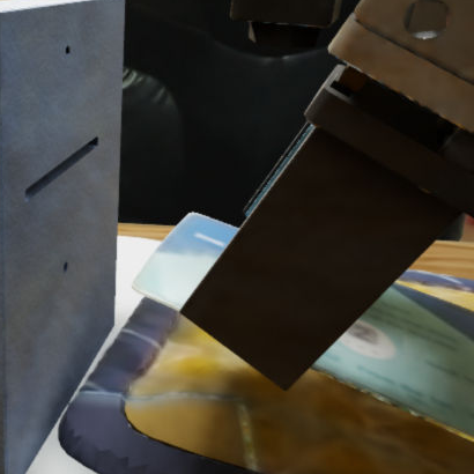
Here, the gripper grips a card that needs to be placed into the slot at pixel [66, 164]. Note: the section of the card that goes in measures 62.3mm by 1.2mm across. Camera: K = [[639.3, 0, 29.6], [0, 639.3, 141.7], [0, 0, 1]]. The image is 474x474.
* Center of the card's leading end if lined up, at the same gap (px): (163, 176)
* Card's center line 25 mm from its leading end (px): (239, 274)
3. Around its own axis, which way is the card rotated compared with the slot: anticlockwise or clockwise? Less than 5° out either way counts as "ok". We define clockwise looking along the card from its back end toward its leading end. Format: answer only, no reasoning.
ok
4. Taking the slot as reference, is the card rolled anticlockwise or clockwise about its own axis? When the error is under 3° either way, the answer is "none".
none
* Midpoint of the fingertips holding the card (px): (263, 280)
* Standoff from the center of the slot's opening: 32 mm
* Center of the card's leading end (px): (160, 243)
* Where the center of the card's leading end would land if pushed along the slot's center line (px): (66, 227)
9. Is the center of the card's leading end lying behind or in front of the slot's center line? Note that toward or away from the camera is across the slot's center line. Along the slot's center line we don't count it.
Behind
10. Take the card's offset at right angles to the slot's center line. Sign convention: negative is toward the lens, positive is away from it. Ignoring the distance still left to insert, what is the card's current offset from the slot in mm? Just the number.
8
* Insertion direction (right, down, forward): [-0.91, -0.10, 0.39]
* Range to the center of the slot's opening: 20.9 cm
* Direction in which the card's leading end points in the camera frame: [-0.86, -0.31, 0.40]
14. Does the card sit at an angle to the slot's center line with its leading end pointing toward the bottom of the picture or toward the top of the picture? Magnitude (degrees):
12° up
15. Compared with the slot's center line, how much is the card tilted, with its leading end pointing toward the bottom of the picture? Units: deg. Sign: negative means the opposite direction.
-12
